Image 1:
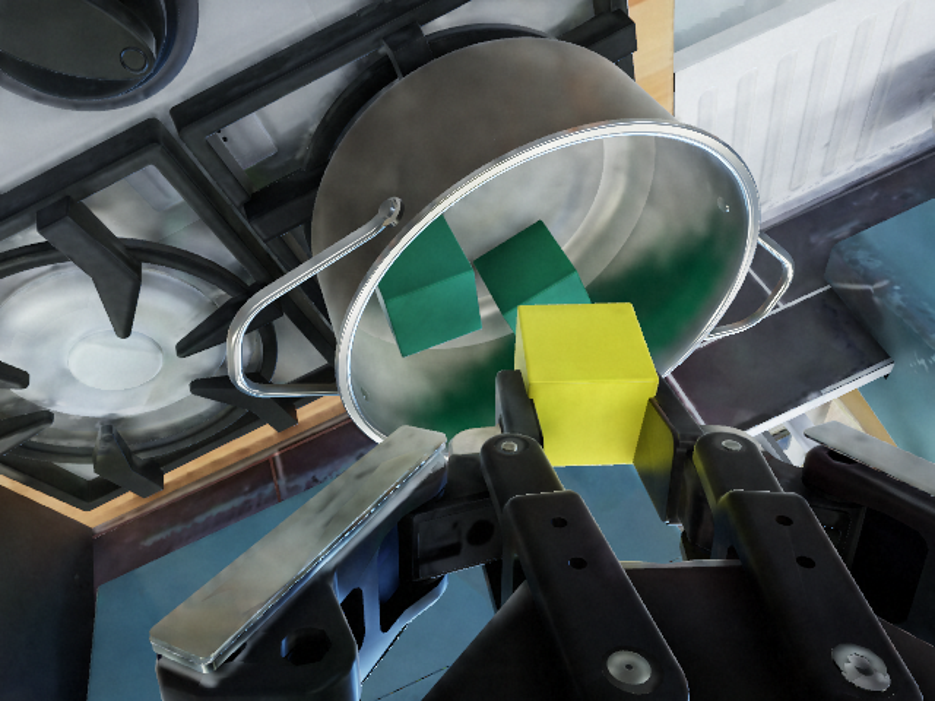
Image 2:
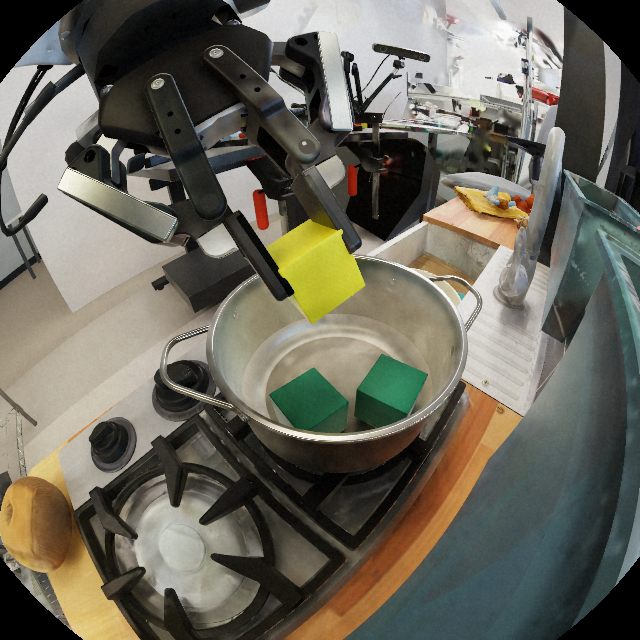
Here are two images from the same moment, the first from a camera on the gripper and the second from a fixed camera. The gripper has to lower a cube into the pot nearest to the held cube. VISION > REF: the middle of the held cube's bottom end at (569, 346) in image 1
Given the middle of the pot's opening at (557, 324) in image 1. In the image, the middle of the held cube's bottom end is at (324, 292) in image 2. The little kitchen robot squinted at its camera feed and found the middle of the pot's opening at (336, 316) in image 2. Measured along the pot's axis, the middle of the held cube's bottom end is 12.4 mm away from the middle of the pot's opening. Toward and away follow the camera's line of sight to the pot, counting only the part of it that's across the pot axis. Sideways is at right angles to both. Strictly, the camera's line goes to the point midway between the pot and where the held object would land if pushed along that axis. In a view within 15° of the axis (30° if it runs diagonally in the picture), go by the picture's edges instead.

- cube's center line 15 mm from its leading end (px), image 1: (578, 385)
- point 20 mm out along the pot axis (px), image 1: (589, 377)
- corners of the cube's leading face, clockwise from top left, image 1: (517, 304), (631, 301), (615, 384), (512, 387)
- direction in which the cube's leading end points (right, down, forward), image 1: [-0.03, -0.65, 0.76]
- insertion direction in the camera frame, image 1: [-0.35, -0.73, 0.58]
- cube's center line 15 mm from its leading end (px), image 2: (310, 267)
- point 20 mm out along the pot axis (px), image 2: (336, 283)
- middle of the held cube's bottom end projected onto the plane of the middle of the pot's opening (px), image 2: (325, 312)
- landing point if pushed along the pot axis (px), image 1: (549, 314)
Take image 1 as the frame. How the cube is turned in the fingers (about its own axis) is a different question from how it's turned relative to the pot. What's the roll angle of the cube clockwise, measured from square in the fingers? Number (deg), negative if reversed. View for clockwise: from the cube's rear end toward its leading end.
-1
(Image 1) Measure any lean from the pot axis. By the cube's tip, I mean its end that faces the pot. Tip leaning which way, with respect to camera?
Away from the camera.
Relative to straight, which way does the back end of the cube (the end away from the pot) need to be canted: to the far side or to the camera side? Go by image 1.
Far side
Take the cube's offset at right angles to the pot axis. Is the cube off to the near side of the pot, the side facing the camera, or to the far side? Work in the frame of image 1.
near
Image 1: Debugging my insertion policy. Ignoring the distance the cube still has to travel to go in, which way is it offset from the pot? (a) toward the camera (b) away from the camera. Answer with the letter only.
a
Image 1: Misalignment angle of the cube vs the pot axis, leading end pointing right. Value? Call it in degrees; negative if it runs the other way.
12
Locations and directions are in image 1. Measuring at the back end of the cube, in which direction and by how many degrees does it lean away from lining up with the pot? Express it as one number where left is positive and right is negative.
+12°
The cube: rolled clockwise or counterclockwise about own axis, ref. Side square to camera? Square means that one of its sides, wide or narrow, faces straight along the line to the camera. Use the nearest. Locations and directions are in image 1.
clockwise
